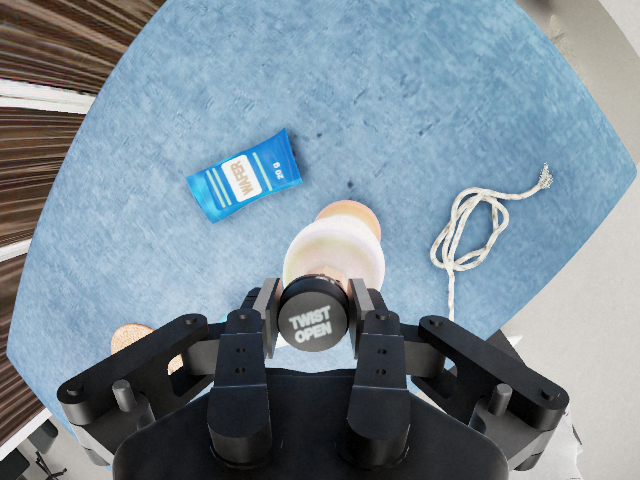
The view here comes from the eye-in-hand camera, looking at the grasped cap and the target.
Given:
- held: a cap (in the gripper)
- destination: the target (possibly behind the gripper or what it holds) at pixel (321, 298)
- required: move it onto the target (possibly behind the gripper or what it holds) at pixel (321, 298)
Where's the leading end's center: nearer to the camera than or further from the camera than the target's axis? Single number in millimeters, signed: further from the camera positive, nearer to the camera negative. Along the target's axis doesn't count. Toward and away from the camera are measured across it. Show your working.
Leading end at (314, 306), target at (321, 298)
Gap along the axis ≈ 15.3 mm
Pushed straight on, it lands at (318, 294)
Its miss has a component of 2.8 px nearer to the camera
Scale that way ≈ 1.78 px/mm
Offset = 2.8 / 1.78 = 1.6 mm
Answer: -1.6
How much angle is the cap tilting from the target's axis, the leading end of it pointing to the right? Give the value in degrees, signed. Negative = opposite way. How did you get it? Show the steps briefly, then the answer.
Leading end at (314, 306)
10 mm back along its center line: (314, 316)
If it were straight, that would be at (311, 315)
The difference has a component of 2.9 px to the right
At about 2.27 px/mm, that's 2.9 / 2.27 = 1.3 mm
Its tail end leans asin(1.3 / 10) = 7° that way, so its leading end points to the left
Answer: -7
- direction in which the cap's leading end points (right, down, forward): [0.00, -0.24, 0.97]
